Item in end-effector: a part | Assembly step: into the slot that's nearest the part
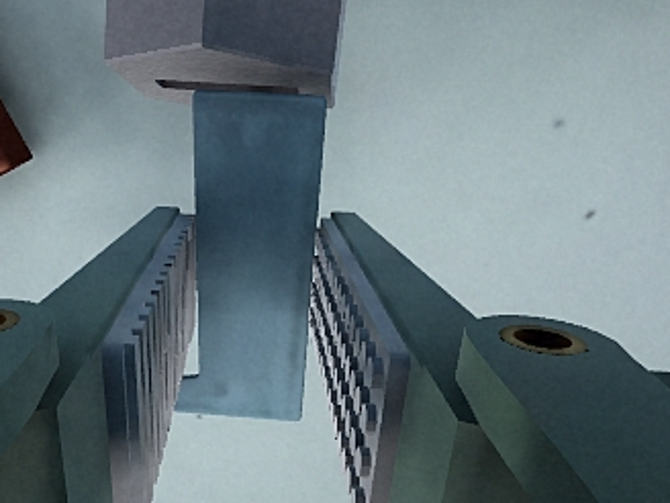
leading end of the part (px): (260, 91)
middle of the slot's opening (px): (227, 87)
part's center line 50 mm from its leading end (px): (241, 355)
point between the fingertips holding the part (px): (253, 274)
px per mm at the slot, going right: 5.2
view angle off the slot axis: 76.5°
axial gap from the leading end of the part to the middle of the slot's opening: 3.6 mm
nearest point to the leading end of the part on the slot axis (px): (225, 108)
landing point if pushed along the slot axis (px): (262, 67)
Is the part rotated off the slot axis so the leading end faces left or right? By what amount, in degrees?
left, 1.8°
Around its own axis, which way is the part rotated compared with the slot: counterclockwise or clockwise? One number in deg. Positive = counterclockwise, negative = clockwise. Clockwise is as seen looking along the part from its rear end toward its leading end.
-5.5
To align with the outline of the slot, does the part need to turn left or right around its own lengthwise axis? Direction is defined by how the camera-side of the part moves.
left
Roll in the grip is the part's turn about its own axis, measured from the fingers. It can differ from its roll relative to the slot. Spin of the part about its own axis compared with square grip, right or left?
left
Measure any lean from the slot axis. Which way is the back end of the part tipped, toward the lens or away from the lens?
Away from the lens
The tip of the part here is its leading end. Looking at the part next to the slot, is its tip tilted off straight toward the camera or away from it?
Its tip is tilted off toward the camera.
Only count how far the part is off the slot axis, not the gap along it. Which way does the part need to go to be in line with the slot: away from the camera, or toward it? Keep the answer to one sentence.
It needs to go away from the camera.
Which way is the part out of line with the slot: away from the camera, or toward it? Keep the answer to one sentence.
It is out of line toward the camera.
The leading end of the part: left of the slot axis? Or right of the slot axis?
right
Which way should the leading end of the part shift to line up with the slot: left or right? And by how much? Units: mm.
left, 5.9 mm
